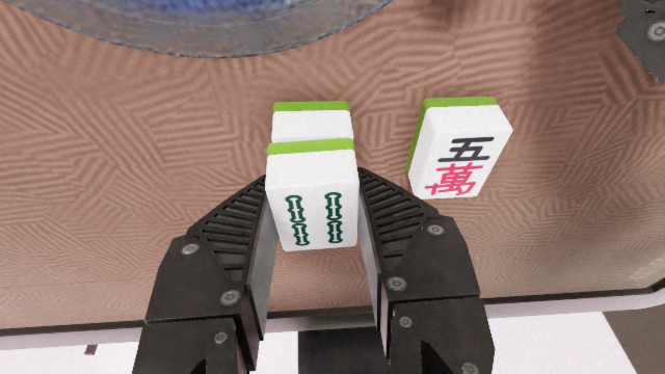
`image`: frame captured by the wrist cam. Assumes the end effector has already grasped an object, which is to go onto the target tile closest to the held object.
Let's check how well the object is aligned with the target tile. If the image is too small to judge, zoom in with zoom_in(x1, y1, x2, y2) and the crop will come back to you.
zoom_in(240, 110, 400, 270)
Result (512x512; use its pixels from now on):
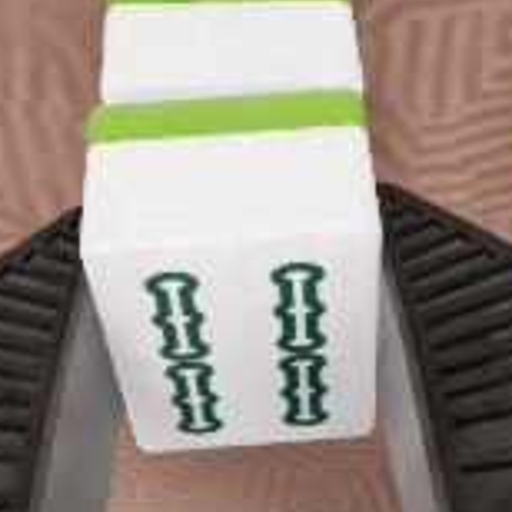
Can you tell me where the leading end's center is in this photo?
[239, 215]
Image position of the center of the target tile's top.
[235, 206]
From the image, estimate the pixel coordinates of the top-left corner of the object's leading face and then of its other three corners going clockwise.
[86, 100], [361, 81], [358, 305], [142, 321]
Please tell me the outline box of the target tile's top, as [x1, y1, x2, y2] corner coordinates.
[98, 79, 367, 308]
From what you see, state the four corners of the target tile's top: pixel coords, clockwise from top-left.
[98, 85], [367, 79], [342, 300], [129, 308]
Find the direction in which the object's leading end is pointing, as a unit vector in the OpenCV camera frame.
[-0.07, -0.77, 0.63]
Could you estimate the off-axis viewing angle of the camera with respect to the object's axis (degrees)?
49°
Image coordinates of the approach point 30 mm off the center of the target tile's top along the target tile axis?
[243, 374]
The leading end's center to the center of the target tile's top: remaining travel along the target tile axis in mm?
3 mm
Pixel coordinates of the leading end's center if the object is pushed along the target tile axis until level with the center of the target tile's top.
[238, 198]
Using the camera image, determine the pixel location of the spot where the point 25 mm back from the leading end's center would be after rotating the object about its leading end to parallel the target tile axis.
[245, 356]
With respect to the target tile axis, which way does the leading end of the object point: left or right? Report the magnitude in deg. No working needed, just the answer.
0°
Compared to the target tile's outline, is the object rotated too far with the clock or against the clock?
against
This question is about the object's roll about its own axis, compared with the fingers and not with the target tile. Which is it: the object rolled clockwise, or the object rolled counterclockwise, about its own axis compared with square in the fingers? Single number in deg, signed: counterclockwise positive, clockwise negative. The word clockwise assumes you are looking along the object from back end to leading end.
0
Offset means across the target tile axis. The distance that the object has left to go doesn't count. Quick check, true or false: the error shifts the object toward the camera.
True
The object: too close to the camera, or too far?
Too close
